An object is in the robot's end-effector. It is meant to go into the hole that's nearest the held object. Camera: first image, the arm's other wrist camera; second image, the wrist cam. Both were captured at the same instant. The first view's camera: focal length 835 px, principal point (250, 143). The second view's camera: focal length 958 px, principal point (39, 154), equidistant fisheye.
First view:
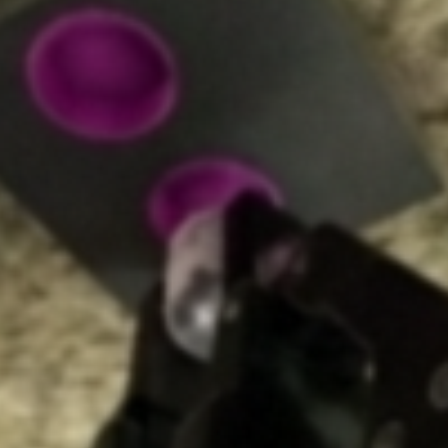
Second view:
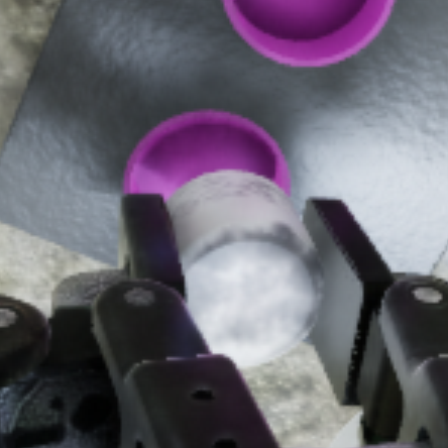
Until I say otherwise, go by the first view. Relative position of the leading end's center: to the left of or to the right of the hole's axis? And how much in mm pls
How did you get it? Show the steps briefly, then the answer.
Leading end at (229, 256), hole at (214, 213)
Gap along the axis ≈ 16.3 mm
Pushed straight in, it lands at (231, 211)
Its miss has a component of 16.9 px to the right
Scale that way ≈ 3.98 px/mm
Offset = 16.9 / 3.98 = 4.2 mm
Answer: right, 4.2 mm

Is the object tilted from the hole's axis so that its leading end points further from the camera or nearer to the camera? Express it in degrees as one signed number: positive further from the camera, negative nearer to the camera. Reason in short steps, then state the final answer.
If it were straight, the object would be seen about 43° from end-on
It's seen about 38° from end-on
Its tail end leans 43 - 38 = 5° nearer to the camera, so its leading end points further from the camera
Answer: +5

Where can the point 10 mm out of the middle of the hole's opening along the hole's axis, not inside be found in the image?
(212, 240)

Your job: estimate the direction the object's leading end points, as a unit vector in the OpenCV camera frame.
[-0.04, -0.50, 0.86]

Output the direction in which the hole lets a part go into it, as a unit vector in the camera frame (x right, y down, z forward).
[0.01, -0.58, 0.81]

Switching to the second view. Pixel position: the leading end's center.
(225, 241)

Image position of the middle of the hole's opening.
(206, 189)

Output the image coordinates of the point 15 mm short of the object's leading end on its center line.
(238, 281)

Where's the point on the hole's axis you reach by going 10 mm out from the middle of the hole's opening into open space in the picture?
(208, 211)

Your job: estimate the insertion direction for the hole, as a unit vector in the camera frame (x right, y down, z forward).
[0.13, -0.38, 0.92]

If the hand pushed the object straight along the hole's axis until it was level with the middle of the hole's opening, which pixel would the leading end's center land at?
(221, 204)
